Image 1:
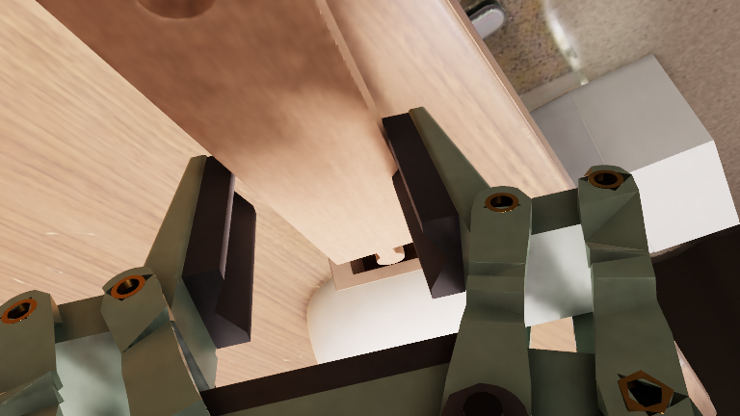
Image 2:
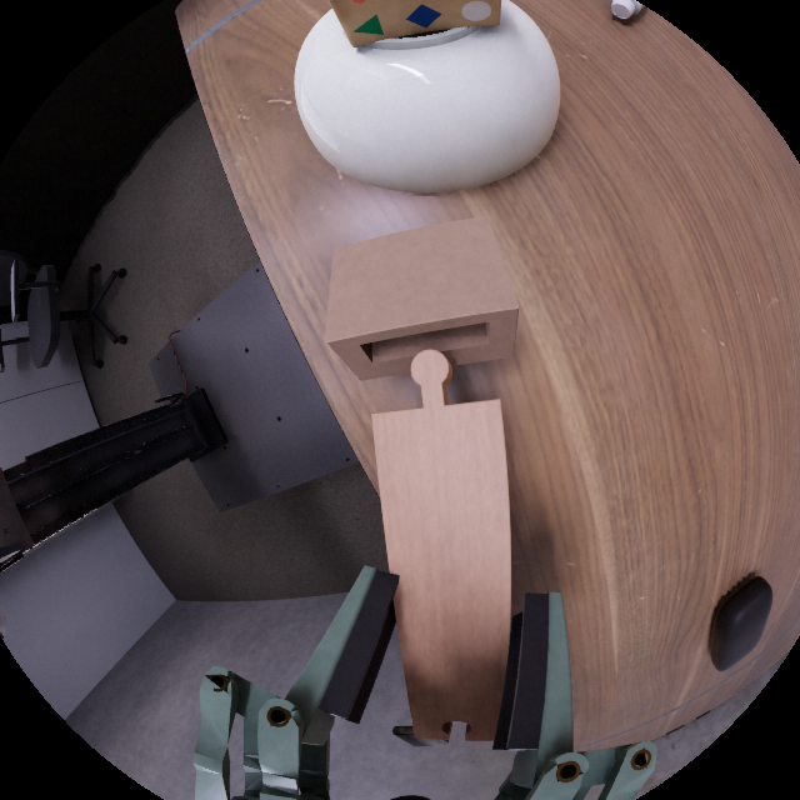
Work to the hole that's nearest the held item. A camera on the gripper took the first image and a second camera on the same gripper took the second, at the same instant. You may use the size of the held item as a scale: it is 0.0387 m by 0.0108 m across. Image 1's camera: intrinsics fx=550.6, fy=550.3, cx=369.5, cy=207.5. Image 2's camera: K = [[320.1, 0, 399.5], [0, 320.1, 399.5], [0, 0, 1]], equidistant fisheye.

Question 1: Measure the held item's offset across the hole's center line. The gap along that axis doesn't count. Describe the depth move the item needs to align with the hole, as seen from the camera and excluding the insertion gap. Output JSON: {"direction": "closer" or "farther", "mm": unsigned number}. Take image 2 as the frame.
{"direction": "farther", "mm": 1.3}
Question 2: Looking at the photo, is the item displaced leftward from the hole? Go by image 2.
No
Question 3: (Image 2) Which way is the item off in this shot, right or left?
It's off to the right.
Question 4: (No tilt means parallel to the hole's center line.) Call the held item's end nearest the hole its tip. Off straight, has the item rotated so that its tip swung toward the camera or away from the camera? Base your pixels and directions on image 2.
Toward the camera
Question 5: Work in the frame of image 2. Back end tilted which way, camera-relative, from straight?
Away from the camera.
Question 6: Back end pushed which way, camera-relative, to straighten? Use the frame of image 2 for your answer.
Toward the camera.
